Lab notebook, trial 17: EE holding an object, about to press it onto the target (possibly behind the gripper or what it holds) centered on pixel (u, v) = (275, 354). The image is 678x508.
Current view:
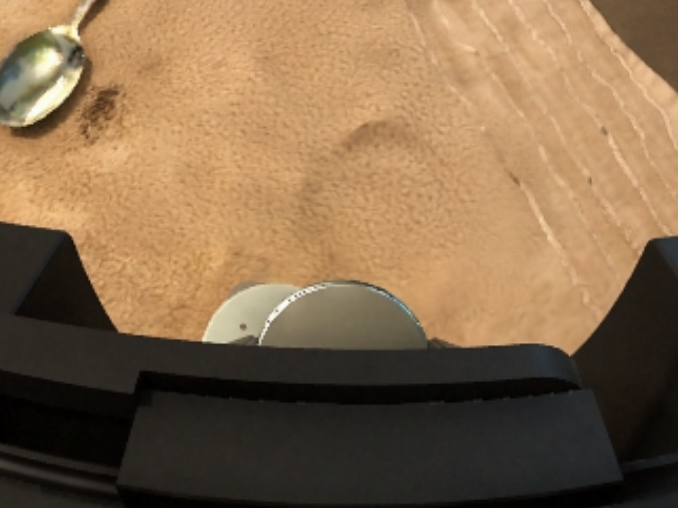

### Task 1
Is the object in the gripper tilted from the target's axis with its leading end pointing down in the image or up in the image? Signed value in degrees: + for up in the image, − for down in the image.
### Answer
10
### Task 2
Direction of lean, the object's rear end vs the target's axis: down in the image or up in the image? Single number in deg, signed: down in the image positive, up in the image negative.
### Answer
10
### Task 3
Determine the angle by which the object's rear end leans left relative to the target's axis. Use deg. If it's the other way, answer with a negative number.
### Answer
0
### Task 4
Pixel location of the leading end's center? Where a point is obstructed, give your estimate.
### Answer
(342, 363)
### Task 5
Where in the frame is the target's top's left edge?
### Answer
(200, 349)
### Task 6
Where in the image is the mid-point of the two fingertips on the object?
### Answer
(338, 352)
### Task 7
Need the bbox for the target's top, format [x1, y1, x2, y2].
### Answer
[200, 283, 350, 426]
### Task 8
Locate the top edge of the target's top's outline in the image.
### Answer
(277, 282)
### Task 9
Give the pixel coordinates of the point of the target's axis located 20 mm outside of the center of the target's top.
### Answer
(267, 347)
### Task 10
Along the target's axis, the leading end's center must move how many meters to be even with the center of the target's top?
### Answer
Unclear from nearly end-on: roughly 0.0000 to 0.0120 m. A side view would settle it.
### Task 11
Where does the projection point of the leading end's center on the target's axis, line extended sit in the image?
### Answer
(273, 352)
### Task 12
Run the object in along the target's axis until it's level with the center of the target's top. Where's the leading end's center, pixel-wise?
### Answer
(342, 364)
